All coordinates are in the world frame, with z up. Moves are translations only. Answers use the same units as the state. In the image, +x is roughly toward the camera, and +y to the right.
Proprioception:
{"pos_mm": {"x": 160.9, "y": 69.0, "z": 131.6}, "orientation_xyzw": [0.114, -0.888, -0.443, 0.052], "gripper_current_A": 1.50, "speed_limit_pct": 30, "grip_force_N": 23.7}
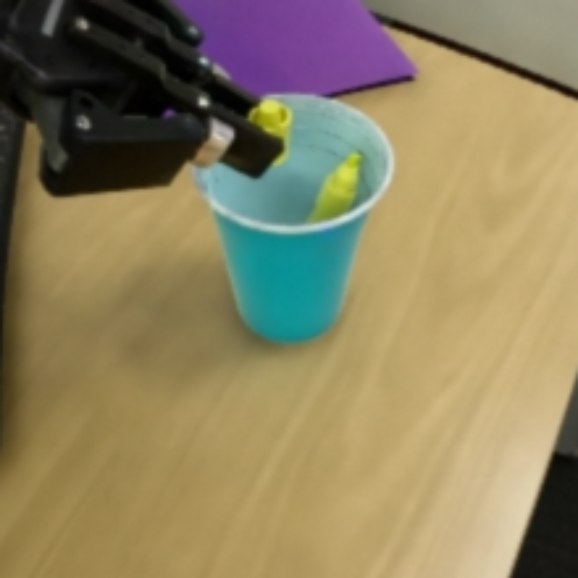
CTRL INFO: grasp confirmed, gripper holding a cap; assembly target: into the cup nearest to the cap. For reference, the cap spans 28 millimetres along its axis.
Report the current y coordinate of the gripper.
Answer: 69.0
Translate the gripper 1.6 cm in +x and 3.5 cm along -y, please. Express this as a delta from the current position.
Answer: {"x": 16.0, "y": -35.0, "z": 0.0}
